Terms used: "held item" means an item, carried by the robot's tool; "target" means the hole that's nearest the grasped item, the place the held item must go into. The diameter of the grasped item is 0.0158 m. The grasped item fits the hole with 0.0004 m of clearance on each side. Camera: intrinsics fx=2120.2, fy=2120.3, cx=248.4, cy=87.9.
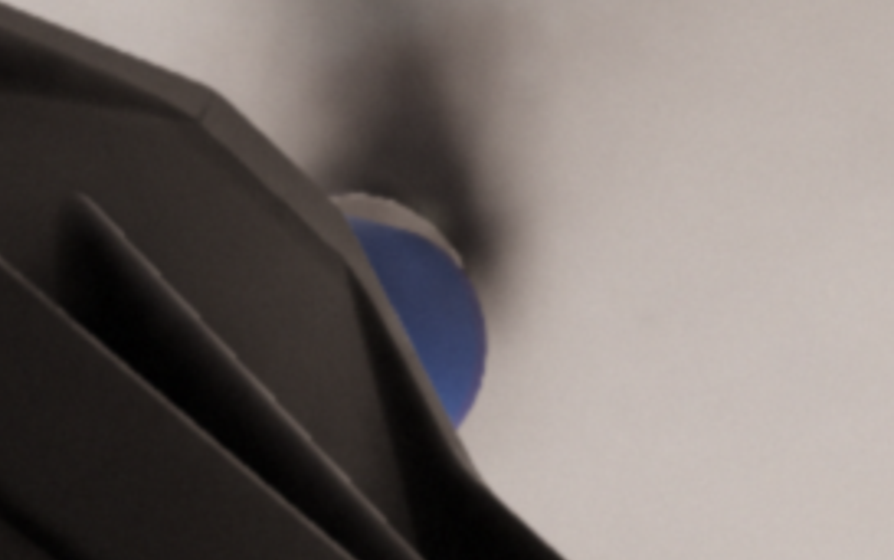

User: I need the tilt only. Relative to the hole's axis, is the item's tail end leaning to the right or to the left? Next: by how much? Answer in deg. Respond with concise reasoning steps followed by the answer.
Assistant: Leading end at (376, 347)
10 mm back along its center line: (309, 338)
If it were straight, that would be at (339, 382)
The difference has a component of 32.5 px to the left
At about 15.87 px/mm, that's 32.5 / 15.87 = 2.0 mm
Its tail end leans asin(2.0 / 10) = 12° that way, so its leading end points to the right
Answer: 12° left

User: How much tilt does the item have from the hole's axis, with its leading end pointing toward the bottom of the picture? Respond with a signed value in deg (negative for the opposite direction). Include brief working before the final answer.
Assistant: Leading end at (376, 347)
10 mm back along its center line: (309, 338)
If it were straight, that would be at (339, 382)
The difference has a component of 40.4 px toward the top of the picture
At about 16.03 px/mm, that's 40.4 / 16.03 = 2.5 mm
Its tail end leans asin(2.5 / 10) = 14° that way, so its leading end points toward the bottom of the picture
Answer: 14

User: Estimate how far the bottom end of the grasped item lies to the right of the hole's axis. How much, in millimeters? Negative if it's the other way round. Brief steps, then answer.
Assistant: Leading end at (376, 347), hole at (354, 317)
Gap along the axis ≈ 5.3 mm
Pushed straight in, it lands at (394, 330)
Its miss has a component of 40.0 px to the right
Scale that way ≈ 14.37 px/mm
Offset = 40.0 / 14.37 = 2.8 mm
Answer: 2.8

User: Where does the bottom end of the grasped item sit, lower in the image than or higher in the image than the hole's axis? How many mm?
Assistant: 0.7 mm lower

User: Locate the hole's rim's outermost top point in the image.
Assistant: (354, 194)

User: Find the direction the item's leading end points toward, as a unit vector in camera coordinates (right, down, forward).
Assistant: [0.46, 0.16, 0.87]

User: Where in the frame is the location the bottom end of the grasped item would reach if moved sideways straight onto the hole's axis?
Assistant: (335, 333)
